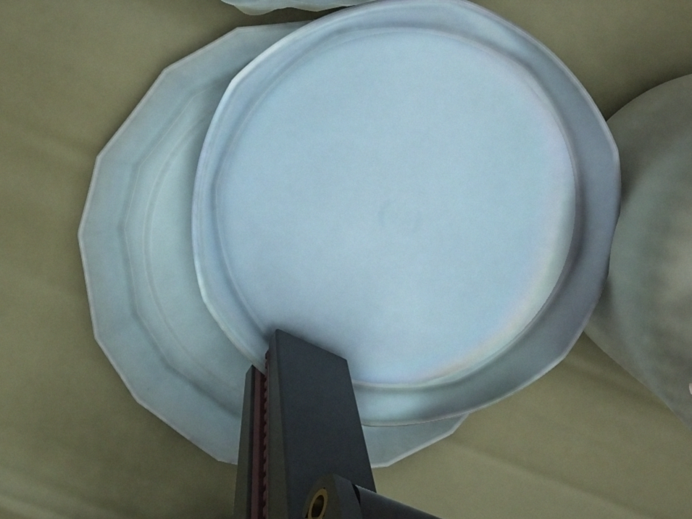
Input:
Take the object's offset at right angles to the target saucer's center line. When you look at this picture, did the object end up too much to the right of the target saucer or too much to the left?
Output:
right
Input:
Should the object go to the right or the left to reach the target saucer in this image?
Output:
The left
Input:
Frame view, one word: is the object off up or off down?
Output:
up
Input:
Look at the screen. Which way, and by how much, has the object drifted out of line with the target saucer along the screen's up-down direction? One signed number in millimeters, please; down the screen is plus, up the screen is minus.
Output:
-15.2 mm
